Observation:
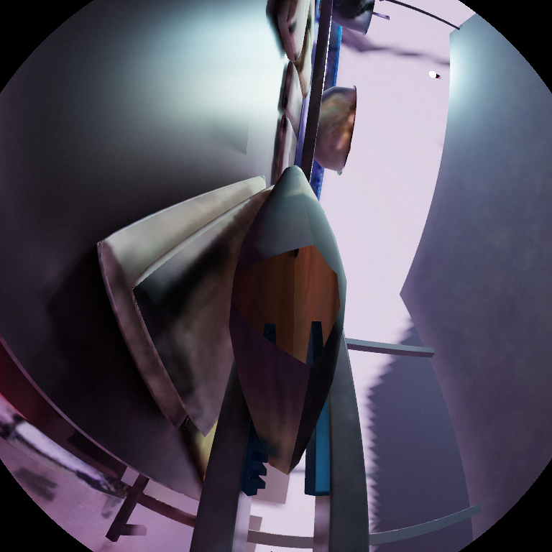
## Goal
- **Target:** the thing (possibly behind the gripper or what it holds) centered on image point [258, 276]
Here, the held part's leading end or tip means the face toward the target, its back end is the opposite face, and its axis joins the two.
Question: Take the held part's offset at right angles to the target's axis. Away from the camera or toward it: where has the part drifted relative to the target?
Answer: Toward it
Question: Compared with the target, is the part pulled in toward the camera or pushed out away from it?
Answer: Pulled in
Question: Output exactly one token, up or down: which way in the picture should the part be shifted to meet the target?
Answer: down
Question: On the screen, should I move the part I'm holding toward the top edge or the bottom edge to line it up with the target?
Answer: bottom
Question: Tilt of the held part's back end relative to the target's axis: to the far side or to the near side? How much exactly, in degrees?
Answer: Far side, 1°
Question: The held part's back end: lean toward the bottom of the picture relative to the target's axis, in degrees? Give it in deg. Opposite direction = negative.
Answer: -9
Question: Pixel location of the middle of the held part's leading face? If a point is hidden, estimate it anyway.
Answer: (277, 259)
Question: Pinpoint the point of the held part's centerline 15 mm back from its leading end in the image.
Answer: (307, 260)
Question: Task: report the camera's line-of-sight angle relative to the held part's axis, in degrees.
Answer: 86°
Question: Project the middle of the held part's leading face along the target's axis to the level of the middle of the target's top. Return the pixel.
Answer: (256, 255)
